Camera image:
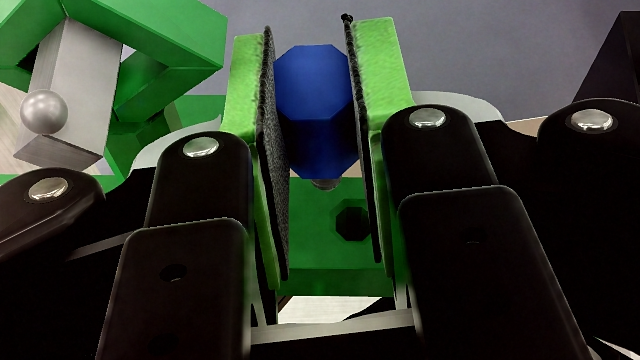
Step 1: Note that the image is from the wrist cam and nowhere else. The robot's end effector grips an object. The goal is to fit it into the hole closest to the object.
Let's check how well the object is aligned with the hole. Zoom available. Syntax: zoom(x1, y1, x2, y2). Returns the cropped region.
zoom(230, 70, 440, 280)
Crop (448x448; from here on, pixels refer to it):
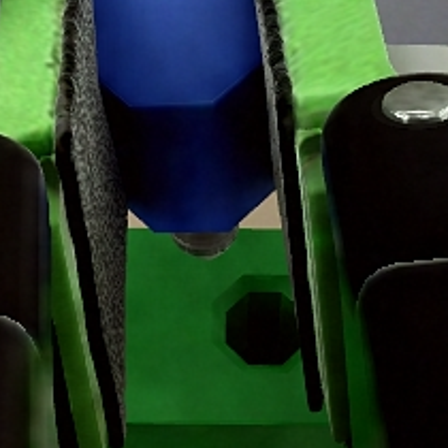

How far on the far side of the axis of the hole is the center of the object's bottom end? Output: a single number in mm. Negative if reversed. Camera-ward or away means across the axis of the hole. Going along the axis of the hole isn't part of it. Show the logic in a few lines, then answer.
Bottom at [207, 244], hole at [265, 322]
Gap along the axis ≈ 20.8 mm
Pushed straight in, it lands at [209, 327]
Its miss has a component of 5.8 px toward the camera
Scale that way ≈ 8.18 px/mm
Offset = 5.8 / 8.18 = 0.7 mm
Answer: -0.7

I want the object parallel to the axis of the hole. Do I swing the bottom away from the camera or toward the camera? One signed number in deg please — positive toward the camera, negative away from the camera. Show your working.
If it were straight, the object would be seen about 27° from end-on
It's seen about 28° from end-on
Its upper end leans 28 - 27 = 1° away from the camera, so its bottom points toward the camera
Answer: -1

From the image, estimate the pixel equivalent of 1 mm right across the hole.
8.9

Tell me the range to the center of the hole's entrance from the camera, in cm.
17.8 cm

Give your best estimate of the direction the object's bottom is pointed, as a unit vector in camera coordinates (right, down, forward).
[0.08, 0.47, 0.88]

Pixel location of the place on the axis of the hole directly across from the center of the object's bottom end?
[269, 238]
